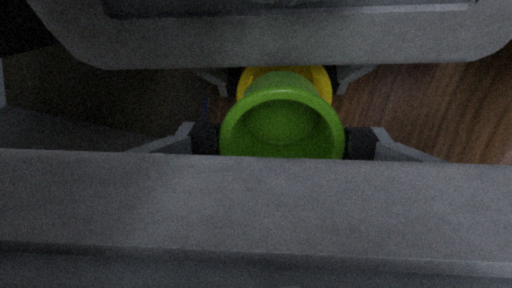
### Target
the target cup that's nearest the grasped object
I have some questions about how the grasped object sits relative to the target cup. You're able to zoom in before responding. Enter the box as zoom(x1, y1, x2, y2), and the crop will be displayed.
zoom(190, 10, 340, 160)
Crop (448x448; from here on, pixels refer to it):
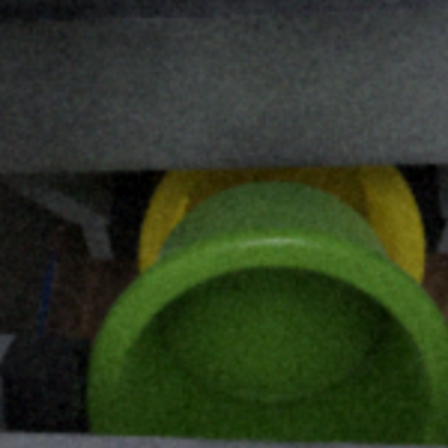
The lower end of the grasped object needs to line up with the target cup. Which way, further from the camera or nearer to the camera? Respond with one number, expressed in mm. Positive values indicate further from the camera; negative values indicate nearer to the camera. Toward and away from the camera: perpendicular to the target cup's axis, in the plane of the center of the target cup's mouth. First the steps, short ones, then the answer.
Leading end at (271, 296), target cup at (281, 265)
Gap along the axis ≈ 29.4 mm
Pushed straight in, it lands at (268, 248)
Its miss has a component of 17.9 px nearer to the camera
Scale that way ≈ 5.08 px/mm
Offset = 17.9 / 5.08 = 3.5 mm
=> 3.5
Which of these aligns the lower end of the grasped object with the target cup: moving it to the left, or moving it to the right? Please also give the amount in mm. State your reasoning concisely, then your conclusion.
Leading end at (271, 296), target cup at (281, 265)
Gap along the axis ≈ 29.4 mm
Pushed straight in, it lands at (268, 248)
Its miss has a component of 11.3 px to the left
Scale that way ≈ 5.26 px/mm
Offset = 11.3 / 5.26 = 2.1 mm
=> 2.1 mm right
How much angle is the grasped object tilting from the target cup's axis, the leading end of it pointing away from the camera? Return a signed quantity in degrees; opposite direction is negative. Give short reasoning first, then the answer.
If it were straight, the grasped object would be seen about 18° from end-on
It's seen about 24° from end-on
Its back end leans 24 - 18 = 6° further from the camera, so its leading end points nearer to the camera
=> -6
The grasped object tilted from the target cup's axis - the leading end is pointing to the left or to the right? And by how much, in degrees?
1° right
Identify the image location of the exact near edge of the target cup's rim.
(273, 147)
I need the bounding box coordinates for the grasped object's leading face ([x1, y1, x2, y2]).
[151, 179, 392, 400]
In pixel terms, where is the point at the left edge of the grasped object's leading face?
(152, 305)
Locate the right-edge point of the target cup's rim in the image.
(399, 255)
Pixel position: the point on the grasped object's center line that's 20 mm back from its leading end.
(271, 352)
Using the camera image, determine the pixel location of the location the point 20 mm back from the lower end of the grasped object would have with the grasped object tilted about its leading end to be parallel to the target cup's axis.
(273, 339)
